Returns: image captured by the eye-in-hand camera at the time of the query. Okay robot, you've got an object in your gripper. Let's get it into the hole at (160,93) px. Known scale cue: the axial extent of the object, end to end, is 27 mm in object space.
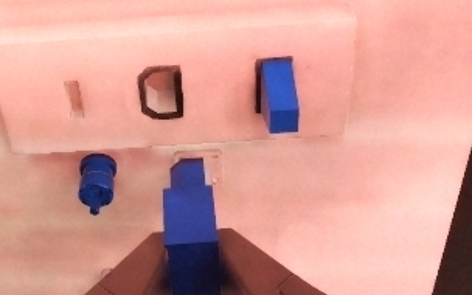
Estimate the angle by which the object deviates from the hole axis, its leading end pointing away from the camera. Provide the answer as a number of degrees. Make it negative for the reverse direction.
1
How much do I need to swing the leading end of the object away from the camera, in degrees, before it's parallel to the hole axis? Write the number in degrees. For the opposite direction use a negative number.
-1
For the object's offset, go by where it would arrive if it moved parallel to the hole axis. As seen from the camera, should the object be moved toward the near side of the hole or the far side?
far
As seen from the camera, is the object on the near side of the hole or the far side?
near
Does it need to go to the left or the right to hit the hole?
left
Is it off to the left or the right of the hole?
right
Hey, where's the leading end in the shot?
(188, 182)
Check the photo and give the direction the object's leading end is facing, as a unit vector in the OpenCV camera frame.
[0.00, -0.54, 0.84]
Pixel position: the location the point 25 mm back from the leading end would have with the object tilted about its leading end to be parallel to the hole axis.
(194, 266)
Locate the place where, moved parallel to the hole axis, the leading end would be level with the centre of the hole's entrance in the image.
(180, 71)
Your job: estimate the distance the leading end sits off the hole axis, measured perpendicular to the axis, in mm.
11.4 mm
